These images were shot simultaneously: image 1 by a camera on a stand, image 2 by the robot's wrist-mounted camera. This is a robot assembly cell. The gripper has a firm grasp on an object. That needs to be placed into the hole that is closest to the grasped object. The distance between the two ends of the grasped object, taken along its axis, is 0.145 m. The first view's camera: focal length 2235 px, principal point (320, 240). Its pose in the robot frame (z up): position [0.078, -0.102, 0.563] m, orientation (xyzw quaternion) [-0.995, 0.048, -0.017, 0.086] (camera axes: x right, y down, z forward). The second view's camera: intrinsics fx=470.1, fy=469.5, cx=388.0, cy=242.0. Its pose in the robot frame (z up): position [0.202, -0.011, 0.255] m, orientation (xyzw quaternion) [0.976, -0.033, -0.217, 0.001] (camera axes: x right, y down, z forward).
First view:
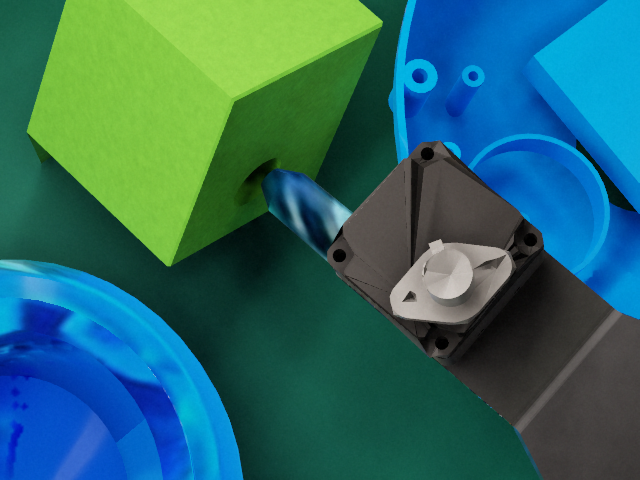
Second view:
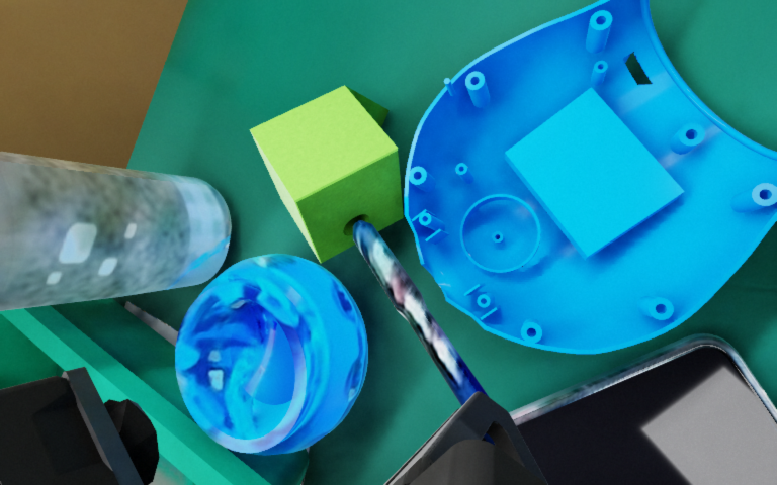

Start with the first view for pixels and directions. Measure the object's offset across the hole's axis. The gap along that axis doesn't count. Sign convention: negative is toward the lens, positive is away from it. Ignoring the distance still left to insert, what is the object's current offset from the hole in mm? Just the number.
-2.8

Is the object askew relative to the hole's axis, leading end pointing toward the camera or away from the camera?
away

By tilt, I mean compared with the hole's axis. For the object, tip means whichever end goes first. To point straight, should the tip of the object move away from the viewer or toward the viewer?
toward

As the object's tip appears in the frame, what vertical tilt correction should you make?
Tip tilted up

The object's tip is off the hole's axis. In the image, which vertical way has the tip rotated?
Down
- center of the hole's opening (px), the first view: (257, 182)
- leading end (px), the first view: (269, 177)
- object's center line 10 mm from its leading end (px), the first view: (299, 202)
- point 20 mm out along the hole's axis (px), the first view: (316, 236)
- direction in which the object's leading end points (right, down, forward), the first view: [-0.70, -0.59, 0.41]
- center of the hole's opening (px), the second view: (356, 225)
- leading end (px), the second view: (357, 224)
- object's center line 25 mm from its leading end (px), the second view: (381, 260)
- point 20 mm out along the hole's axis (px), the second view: (376, 254)
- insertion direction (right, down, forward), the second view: [-0.52, -0.72, 0.47]
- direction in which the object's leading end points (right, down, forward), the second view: [-0.47, -0.68, 0.56]
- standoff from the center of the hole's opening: 2.6 mm
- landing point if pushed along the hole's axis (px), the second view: (355, 221)
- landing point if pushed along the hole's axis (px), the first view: (262, 170)
